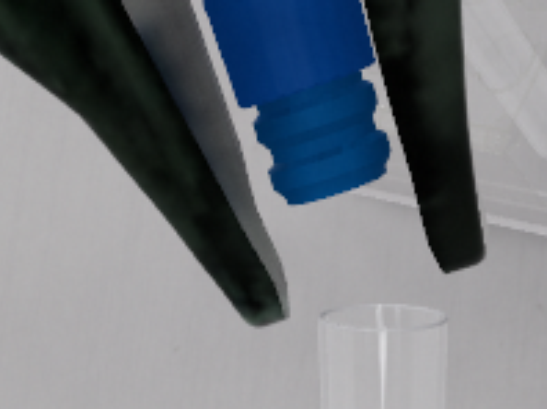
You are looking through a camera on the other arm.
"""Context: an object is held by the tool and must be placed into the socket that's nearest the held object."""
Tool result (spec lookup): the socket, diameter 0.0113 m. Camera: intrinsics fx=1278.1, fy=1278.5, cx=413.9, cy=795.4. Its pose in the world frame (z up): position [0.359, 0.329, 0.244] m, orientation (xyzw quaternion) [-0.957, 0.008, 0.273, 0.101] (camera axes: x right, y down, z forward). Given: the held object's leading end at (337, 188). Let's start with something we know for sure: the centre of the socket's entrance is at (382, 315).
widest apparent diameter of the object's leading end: 123 px
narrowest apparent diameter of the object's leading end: 14 px
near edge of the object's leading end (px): (336, 196)
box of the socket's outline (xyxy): [321, 304, 443, 328]
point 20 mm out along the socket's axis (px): (381, 67)
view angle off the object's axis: 83.9°
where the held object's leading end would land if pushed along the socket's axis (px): (340, 312)
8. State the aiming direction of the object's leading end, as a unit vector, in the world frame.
[-0.09, -0.68, -0.73]
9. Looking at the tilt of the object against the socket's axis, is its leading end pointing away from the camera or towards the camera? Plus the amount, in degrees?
away, 1.1°
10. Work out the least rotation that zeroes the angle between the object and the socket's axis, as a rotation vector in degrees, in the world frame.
[-8, 11, -9]
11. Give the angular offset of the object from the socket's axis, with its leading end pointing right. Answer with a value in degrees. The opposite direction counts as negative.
16.5
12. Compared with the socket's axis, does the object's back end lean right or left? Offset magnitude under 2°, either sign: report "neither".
left
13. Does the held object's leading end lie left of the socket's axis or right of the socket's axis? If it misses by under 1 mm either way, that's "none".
left
